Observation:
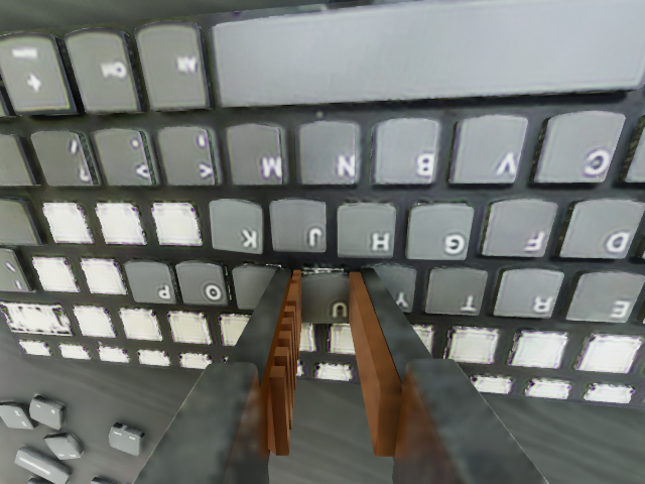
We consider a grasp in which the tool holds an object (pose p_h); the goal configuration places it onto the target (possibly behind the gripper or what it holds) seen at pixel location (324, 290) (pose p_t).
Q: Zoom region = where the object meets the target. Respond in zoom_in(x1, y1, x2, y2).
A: zoom_in(270, 220, 380, 330)
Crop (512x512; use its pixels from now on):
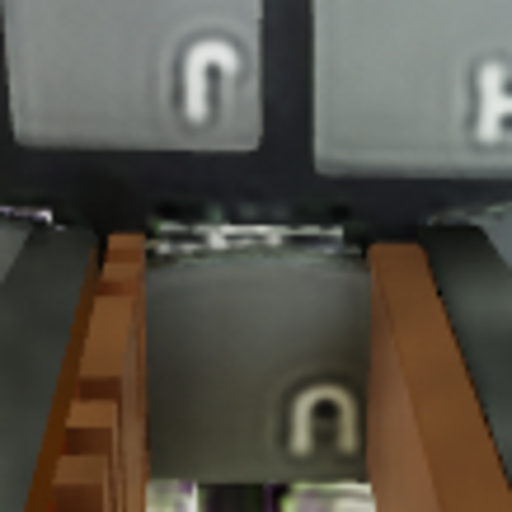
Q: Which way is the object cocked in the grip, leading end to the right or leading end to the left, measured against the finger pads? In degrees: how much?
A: Hard to tell from this view: probably between 7° left and 26° right. I'd look again from closer, or from another side.
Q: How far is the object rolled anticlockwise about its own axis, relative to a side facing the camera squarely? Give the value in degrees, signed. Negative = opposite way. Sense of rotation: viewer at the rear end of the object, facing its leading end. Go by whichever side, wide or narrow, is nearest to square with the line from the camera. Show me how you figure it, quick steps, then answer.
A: Across its leading end, its midline runs from (133, 357) to (380, 360)
Square to the camera, that would run from (133, 365) to (380, 353)
So it's rolled about 4° clockwise
Answer: -4
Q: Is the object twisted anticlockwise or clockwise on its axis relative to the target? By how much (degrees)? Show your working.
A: Across its leading end, its midline runs from (133, 357) to (380, 360)
Matched to the target, that would run from (133, 362) to (380, 355)
So it's rolled about 2° clockwise
Answer: clockwise, 2°
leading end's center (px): (256, 359)
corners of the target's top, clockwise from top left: (143, 230), (361, 236), (359, 420), (153, 410)
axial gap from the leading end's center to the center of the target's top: 3.7 mm
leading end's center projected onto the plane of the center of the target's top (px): (262, 328)
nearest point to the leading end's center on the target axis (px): (246, 357)
